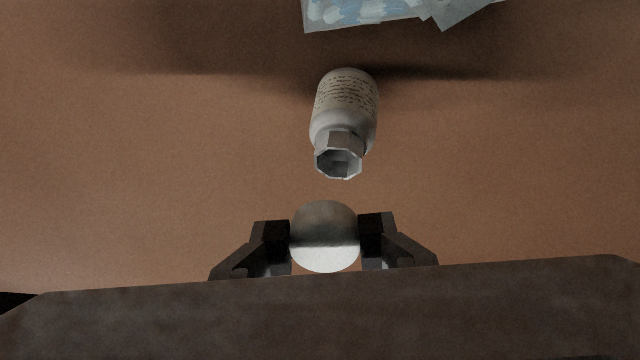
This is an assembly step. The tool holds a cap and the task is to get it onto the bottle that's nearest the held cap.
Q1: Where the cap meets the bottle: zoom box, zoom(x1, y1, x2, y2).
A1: zoom(250, 80, 440, 270)
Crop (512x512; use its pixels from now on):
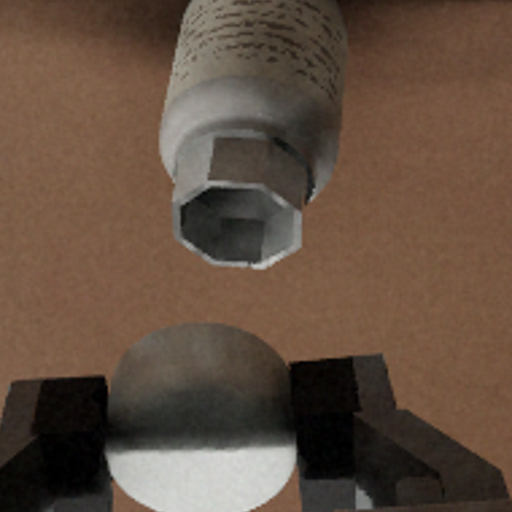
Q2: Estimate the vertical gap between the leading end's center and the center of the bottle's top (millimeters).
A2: 33.1
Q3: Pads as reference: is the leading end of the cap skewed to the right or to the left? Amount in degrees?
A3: 2.0 deg right
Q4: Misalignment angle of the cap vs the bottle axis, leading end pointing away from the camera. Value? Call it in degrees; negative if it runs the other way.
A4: +16.0
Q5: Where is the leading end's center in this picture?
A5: [202, 392]
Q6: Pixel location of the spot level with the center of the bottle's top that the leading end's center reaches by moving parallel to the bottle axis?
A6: [226, 236]
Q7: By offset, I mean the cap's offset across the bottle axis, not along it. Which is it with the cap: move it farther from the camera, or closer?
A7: Move it closer to the camera, 3.1 mm.
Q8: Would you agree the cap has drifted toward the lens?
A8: No
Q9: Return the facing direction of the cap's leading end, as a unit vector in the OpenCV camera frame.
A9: [0.03, -0.59, 0.81]
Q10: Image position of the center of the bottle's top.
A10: [236, 226]
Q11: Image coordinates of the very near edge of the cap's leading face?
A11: [210, 320]
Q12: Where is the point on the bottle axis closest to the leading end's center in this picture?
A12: [213, 383]
